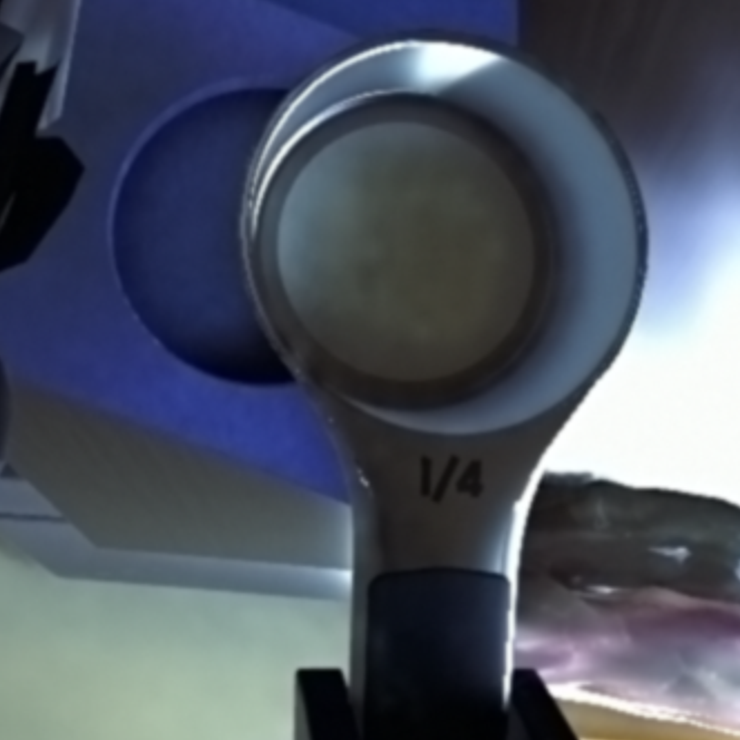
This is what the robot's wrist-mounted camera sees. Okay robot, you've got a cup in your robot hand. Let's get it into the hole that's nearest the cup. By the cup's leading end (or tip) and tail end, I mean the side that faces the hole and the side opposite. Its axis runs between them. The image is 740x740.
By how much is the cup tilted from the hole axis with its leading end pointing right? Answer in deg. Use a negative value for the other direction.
-4.0

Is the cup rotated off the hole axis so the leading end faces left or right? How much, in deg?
Left, 4.0°

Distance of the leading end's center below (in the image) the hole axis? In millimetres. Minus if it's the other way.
4

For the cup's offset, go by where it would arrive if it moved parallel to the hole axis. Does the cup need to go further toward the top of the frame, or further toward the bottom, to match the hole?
Further toward the top

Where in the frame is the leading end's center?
(408, 250)

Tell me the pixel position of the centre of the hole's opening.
(271, 229)

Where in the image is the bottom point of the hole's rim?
(270, 388)

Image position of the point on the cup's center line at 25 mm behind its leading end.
(457, 234)

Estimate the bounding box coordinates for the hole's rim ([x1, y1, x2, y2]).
[108, 74, 430, 387]

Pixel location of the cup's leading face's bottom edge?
(407, 414)

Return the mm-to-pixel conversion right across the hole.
5.9

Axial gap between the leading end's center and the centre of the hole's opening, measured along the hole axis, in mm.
Unclear from nearly end-on: about 1 to 21 mm. A side view would help.

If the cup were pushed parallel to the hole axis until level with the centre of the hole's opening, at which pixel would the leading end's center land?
(388, 256)
